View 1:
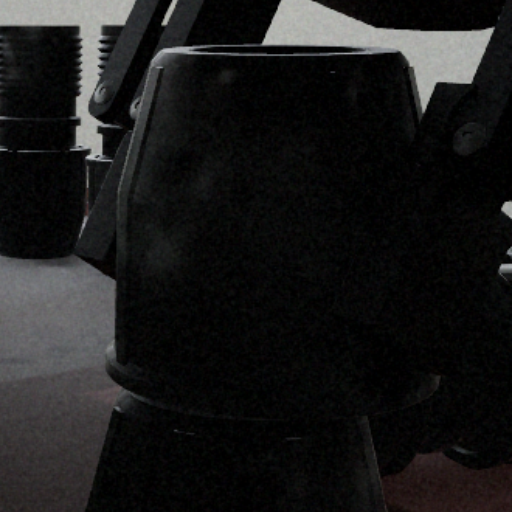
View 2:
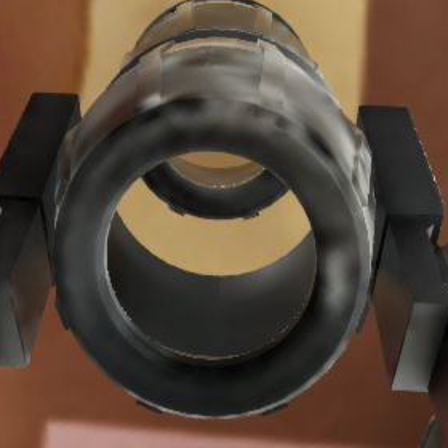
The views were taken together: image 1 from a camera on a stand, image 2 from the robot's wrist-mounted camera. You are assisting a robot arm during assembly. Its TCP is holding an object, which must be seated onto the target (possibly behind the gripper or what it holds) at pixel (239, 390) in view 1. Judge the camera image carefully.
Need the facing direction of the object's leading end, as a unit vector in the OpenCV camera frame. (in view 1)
[0.01, 0.98, 0.18]

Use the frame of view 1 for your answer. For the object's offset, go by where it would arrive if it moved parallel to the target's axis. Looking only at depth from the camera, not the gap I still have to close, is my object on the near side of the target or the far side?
It's on the far side.

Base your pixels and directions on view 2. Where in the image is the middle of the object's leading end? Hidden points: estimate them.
(217, 161)

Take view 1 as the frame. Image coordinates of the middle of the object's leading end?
(268, 372)

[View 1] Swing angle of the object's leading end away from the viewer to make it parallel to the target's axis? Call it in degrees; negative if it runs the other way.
-2

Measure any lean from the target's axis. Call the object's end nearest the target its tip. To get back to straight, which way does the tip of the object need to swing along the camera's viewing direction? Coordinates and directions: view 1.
Toward the camera

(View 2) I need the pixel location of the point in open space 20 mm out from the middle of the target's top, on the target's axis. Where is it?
(219, 154)

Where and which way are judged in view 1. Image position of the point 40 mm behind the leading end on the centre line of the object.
(276, 93)

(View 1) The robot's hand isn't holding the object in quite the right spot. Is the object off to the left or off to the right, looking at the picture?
It's off to the right.

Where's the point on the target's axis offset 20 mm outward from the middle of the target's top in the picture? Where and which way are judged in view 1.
(243, 250)

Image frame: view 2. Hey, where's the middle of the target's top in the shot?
(218, 126)

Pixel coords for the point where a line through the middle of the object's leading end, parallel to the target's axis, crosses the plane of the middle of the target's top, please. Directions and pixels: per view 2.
(217, 158)

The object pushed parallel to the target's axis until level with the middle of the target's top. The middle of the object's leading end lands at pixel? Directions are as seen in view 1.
(267, 384)

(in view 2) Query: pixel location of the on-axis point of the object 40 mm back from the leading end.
(210, 242)

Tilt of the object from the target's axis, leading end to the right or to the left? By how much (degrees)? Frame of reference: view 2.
right, 1°

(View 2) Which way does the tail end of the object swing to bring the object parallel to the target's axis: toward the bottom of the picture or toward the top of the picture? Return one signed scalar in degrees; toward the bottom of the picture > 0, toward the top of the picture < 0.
2

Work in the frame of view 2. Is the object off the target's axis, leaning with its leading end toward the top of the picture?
no
